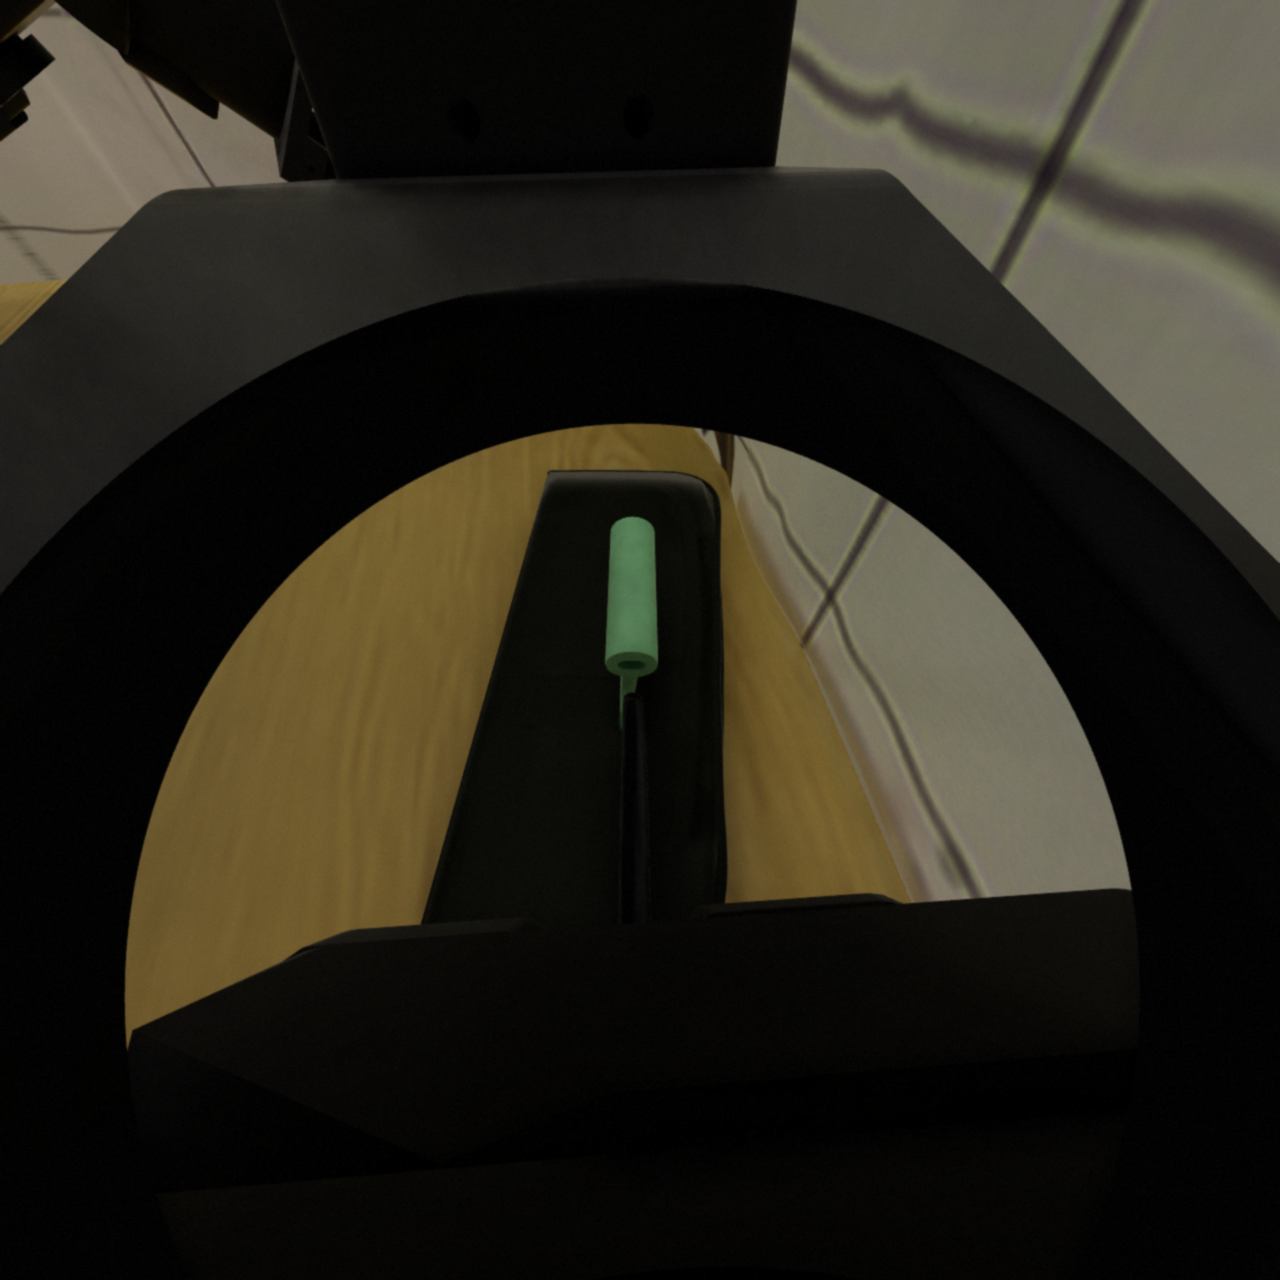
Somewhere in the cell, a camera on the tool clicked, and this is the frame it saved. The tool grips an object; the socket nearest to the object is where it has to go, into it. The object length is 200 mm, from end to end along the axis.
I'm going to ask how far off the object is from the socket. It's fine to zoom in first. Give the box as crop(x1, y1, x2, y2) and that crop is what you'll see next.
crop(480, 550, 740, 810)
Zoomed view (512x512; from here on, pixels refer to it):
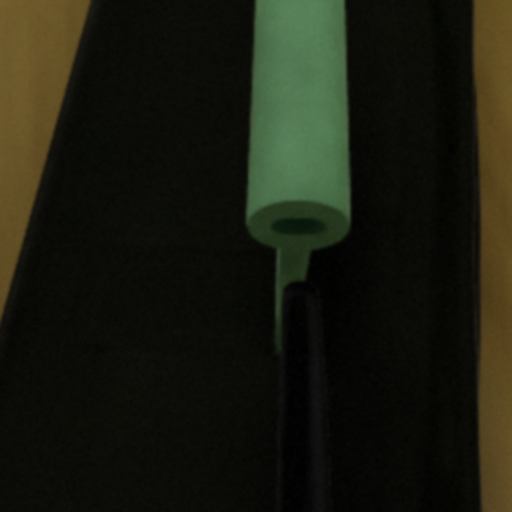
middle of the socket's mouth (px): (298, 226)
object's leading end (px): (300, 281)
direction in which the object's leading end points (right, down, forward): [-0.01, -0.95, 0.30]
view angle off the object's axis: 79°
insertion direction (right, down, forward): [0.00, -0.84, 0.54]

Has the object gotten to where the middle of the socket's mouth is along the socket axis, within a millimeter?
no
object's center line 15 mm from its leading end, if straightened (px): (299, 400)
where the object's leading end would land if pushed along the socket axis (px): (300, 220)

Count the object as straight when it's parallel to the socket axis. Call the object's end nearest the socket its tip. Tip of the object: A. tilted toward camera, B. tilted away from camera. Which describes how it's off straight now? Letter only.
A

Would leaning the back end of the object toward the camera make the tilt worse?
No

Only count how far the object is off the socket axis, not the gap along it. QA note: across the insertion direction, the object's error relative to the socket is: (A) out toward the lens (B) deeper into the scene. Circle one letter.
A

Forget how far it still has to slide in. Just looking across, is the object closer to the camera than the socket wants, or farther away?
closer
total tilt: 15°
